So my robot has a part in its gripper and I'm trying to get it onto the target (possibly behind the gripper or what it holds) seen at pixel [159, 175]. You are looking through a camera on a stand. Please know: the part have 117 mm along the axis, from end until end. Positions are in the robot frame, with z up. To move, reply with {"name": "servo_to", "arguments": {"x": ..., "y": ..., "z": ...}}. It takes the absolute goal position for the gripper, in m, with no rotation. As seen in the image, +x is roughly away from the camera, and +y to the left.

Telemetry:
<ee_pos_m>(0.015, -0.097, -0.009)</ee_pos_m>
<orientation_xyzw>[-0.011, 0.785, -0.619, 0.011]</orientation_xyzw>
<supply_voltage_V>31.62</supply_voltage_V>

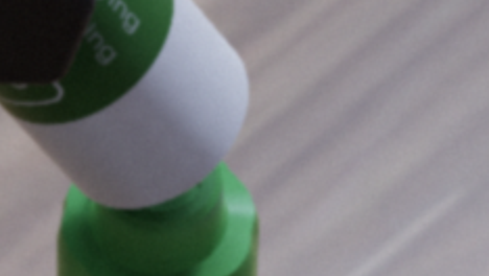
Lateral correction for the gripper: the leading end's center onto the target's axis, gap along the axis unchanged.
{"name": "servo_to", "arguments": {"x": 0.015, "y": -0.097, "z": -0.009}}
